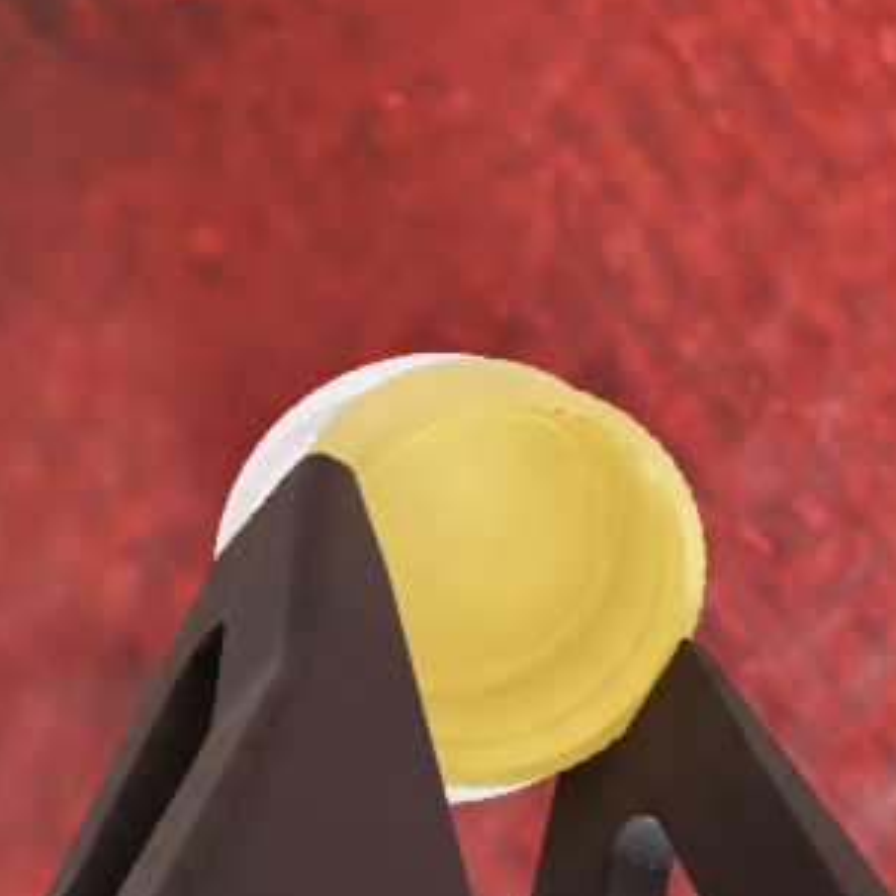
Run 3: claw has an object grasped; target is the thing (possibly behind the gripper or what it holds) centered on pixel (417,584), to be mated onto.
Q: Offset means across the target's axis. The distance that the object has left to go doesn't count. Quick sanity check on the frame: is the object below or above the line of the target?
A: Above

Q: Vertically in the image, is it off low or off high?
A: High

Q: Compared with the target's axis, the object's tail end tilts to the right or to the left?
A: Right

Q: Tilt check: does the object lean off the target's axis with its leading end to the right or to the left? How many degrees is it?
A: 13 degrees left

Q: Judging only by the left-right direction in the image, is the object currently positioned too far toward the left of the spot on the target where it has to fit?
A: No

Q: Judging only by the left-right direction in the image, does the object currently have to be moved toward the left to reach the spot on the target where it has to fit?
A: Yes

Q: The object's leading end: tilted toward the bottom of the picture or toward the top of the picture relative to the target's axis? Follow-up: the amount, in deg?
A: 14 degrees up
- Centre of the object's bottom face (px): [458, 536]
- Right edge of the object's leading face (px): [634, 522]
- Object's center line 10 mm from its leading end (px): [492, 580]
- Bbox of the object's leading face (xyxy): [273, 354, 634, 707]
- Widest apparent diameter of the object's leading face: 373 px
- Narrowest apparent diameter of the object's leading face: 338 px
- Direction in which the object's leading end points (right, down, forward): [-0.26, -0.37, 0.89]
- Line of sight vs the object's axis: 25 degrees
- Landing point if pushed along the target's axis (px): [453, 521]
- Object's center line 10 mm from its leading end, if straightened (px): [462, 549]
